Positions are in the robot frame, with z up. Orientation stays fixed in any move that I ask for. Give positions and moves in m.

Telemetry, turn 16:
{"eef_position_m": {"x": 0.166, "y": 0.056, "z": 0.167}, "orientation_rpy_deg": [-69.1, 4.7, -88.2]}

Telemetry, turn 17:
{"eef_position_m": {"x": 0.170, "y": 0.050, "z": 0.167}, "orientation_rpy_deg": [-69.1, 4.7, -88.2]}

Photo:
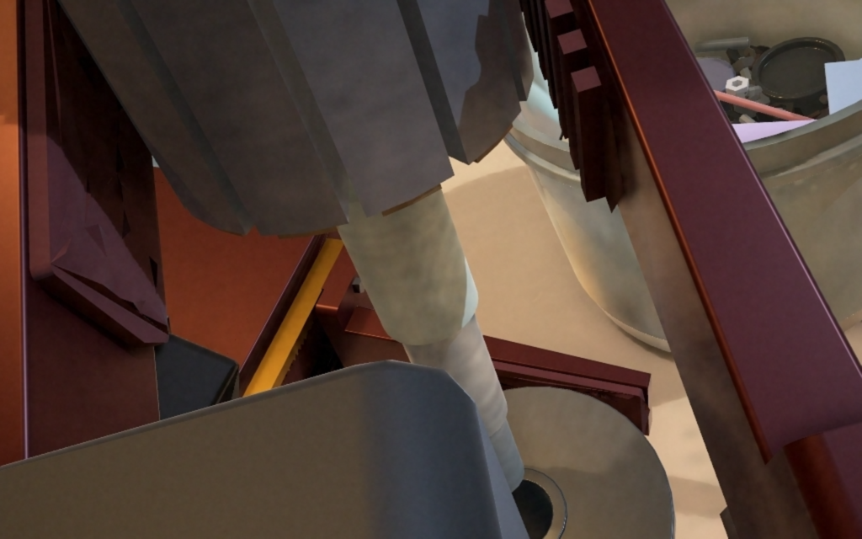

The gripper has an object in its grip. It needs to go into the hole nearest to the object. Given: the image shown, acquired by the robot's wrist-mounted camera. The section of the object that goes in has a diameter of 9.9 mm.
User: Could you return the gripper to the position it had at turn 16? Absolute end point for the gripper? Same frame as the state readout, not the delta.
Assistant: {"x": 0.166, "y": 0.056, "z": 0.167}
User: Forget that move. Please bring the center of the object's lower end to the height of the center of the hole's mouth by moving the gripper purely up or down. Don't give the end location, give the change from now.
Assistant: {"x": 0.000, "y": 0.000, "z": -0.003}
